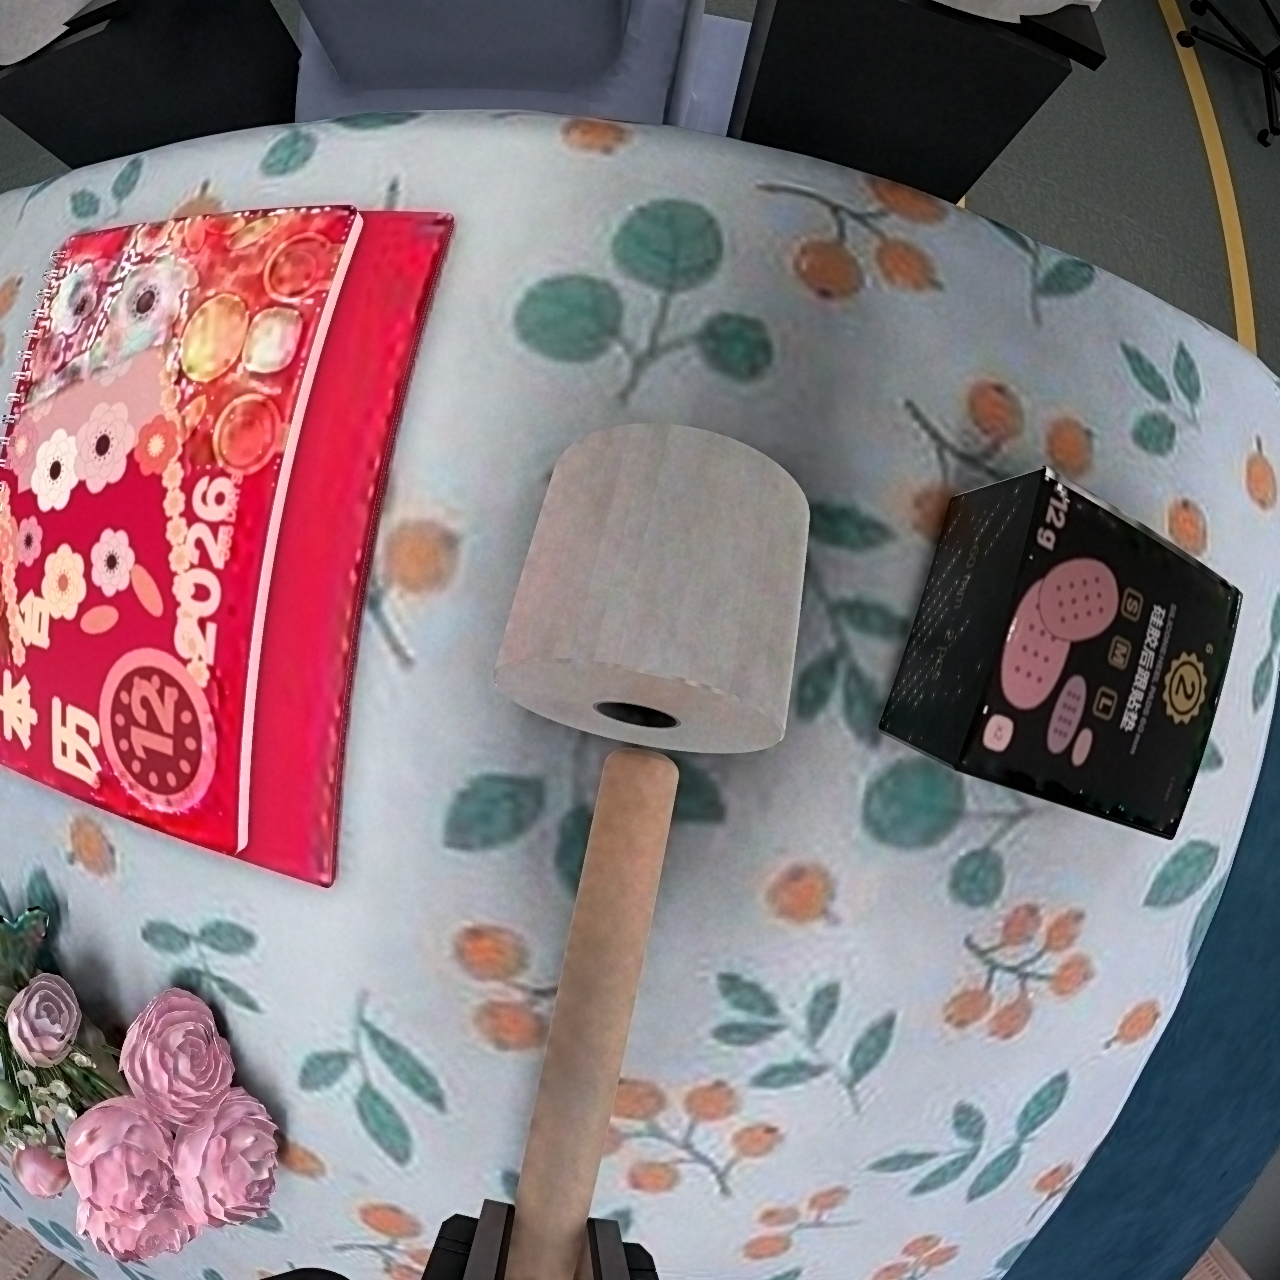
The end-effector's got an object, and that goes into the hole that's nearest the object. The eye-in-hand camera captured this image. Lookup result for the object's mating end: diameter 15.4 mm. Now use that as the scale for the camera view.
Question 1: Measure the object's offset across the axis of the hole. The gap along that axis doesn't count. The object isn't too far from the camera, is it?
Yes, it is.
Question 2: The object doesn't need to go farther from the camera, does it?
No, it doesn't.
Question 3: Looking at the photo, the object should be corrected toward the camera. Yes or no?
Yes
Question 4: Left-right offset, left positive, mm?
-3.2 mm
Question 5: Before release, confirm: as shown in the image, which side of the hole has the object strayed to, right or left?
Right
